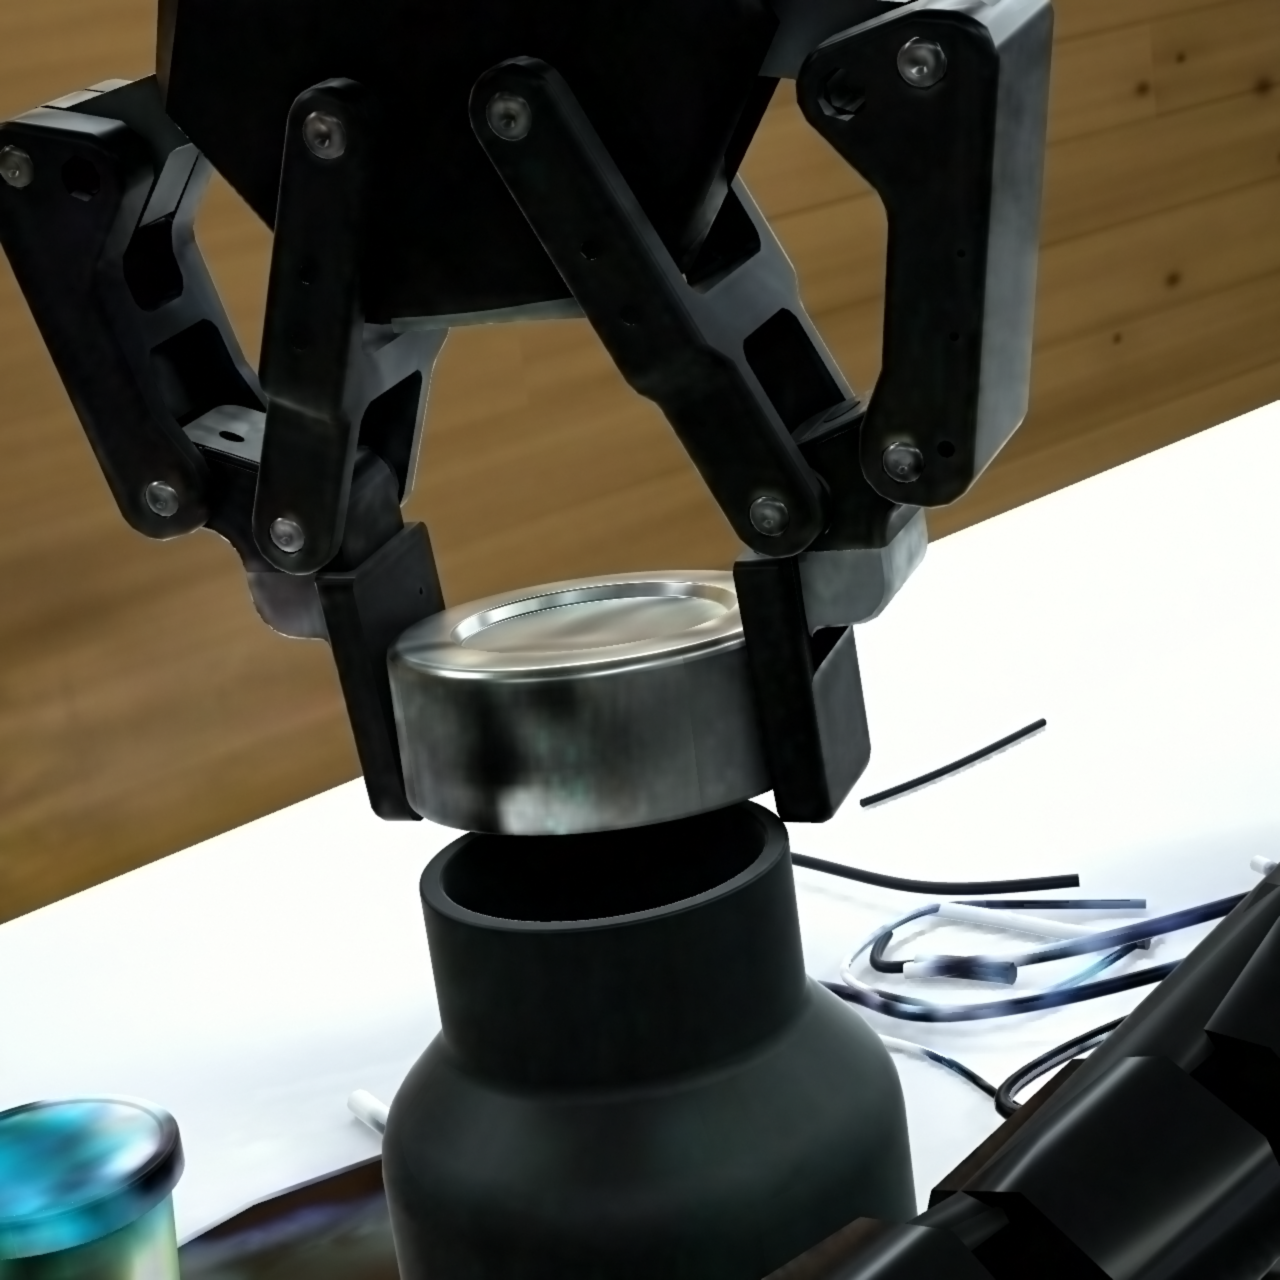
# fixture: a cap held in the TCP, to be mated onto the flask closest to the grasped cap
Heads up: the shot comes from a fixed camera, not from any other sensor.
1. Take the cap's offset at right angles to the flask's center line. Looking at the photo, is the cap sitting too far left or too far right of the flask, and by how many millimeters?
Too far right, 3 mm
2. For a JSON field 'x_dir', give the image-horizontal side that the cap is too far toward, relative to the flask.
right
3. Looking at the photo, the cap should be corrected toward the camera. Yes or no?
Yes
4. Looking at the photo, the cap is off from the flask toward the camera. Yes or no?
No
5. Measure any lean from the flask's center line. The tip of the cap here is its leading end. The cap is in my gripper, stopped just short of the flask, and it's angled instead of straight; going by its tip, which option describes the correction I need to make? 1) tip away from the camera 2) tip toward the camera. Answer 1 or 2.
1
